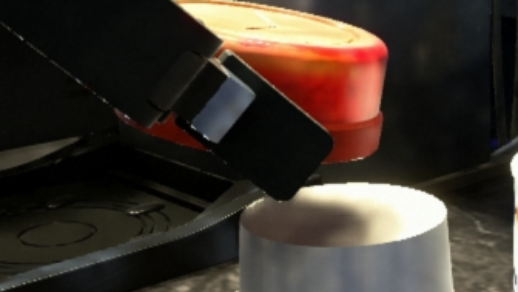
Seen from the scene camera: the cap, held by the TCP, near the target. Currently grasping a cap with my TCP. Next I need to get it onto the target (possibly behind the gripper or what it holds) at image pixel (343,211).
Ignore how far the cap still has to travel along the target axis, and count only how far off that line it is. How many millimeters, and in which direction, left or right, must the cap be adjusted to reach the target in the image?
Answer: 26.6 mm, right

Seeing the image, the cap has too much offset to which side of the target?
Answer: The left

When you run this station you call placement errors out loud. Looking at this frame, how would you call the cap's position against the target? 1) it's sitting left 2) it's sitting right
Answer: 1

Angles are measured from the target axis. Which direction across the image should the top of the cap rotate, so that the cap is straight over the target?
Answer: Left

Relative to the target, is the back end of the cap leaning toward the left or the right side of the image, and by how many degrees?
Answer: Toward the right side, 10.5 degrees

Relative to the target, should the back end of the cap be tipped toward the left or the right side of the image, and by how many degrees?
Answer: Toward the left side, 10.5 degrees

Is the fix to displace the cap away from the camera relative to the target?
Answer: Yes
